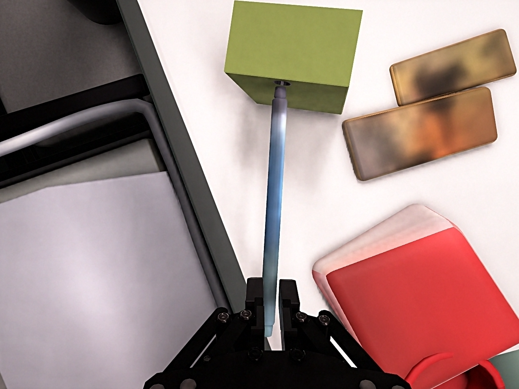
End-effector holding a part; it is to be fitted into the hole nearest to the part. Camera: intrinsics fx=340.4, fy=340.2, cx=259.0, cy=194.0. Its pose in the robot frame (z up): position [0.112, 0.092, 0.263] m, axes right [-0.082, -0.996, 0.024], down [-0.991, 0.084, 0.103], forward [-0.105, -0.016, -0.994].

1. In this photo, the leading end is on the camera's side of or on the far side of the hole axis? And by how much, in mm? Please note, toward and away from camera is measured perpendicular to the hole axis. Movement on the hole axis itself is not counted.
Unclear from this view: somewhere between 8 mm to the camera's side and 2 mm to the far side. A closer look or another angle would help.
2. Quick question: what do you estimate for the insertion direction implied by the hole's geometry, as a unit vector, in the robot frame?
[0.97, -0.24, 0.00]
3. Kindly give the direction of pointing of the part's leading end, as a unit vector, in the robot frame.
[0.99, -0.14, -0.07]
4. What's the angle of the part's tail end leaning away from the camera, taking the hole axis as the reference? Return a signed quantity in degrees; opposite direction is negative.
-4
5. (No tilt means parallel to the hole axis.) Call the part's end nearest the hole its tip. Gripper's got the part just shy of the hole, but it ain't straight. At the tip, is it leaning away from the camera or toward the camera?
Away
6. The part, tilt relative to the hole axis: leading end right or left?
left
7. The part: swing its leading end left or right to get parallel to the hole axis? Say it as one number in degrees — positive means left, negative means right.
-6
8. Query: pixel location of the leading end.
(280, 87)
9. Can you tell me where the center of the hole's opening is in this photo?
(282, 83)
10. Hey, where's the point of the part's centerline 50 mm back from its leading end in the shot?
(275, 182)
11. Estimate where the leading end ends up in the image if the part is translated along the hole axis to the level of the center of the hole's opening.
(281, 83)
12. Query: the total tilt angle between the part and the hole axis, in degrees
7°
